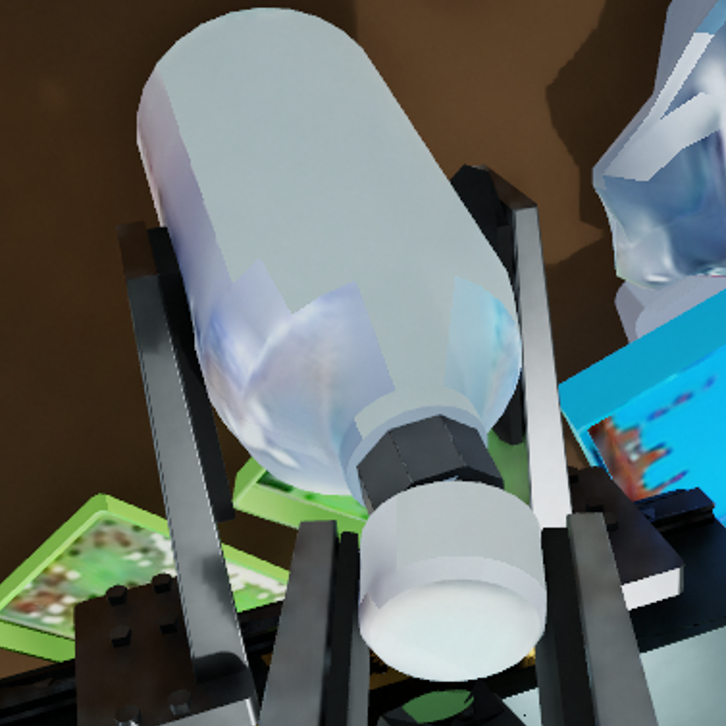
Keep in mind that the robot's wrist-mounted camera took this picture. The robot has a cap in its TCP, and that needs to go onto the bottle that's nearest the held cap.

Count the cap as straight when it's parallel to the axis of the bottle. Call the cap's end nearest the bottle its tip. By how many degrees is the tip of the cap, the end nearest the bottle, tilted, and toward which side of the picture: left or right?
17° to the right
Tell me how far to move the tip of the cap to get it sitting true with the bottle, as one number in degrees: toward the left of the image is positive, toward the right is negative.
17°
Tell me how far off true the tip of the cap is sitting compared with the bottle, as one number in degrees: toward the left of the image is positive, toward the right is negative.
-17°
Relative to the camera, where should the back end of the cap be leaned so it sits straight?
Away from the camera
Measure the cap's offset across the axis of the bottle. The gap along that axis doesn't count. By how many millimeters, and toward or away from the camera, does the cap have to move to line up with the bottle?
1.1 mm toward the camera.
